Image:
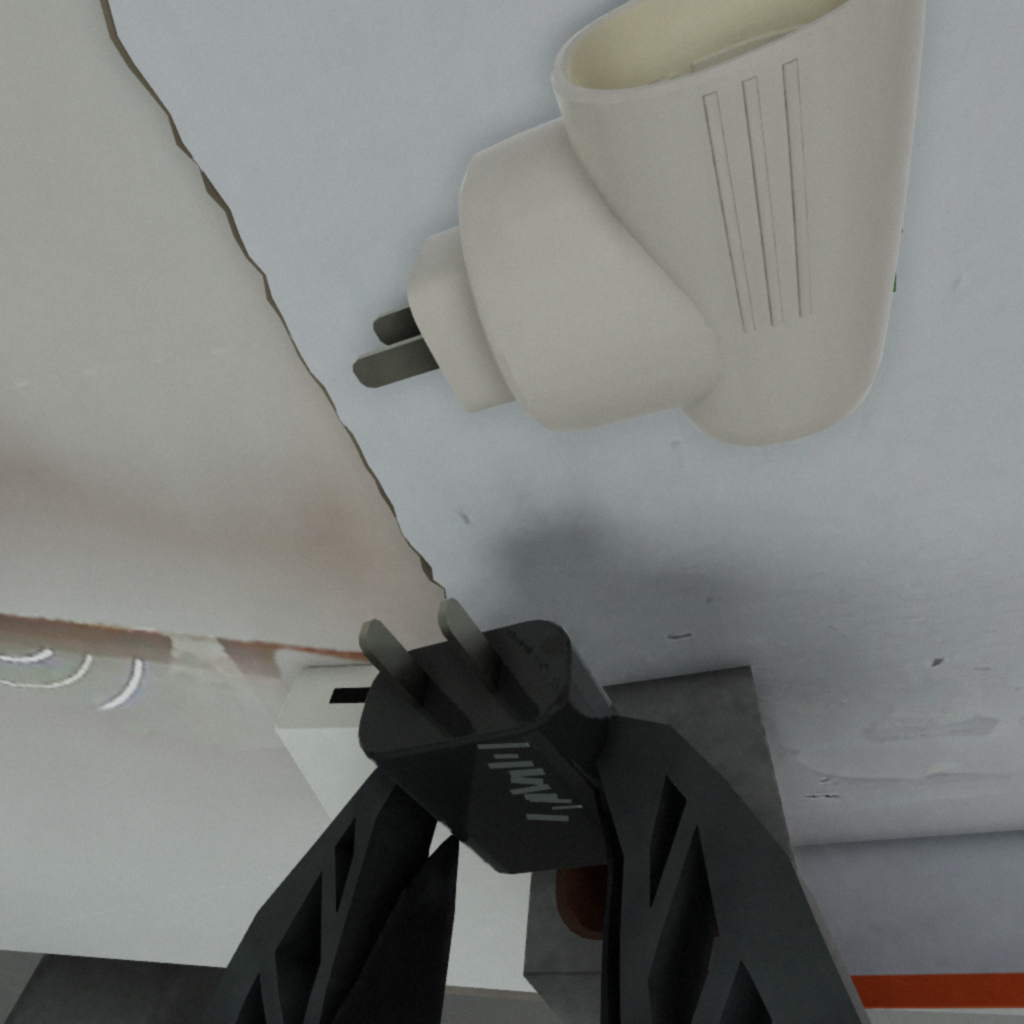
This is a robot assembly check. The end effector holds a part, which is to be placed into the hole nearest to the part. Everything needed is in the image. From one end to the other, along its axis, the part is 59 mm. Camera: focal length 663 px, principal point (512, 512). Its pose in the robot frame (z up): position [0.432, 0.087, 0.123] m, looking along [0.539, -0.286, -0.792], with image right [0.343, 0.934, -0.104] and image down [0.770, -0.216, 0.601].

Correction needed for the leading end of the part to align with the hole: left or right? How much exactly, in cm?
Right, 0.98 cm

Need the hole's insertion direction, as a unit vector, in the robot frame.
[1.00, 0.00, 0.00]

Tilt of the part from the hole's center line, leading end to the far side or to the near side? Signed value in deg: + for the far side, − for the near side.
1

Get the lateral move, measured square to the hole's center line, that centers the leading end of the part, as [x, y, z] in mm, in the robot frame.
[0.0, 8.8, -4.3]

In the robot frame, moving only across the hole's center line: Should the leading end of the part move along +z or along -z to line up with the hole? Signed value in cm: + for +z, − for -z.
-0.43

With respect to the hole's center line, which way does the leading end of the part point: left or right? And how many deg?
Right, 6 deg

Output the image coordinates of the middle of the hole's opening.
(654, 870)

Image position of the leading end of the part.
(568, 813)

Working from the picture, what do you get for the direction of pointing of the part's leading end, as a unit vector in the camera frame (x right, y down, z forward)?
[0.43, 0.71, 0.56]

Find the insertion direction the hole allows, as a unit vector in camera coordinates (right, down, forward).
[0.34, 0.77, 0.54]

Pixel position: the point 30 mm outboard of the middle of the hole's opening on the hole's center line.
(617, 794)

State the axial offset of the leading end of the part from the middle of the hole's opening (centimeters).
3.24 cm

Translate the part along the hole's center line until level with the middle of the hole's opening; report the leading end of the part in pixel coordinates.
(613, 893)

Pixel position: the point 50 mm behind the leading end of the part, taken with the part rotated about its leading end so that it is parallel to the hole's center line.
(466, 633)

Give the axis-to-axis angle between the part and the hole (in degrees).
6 deg
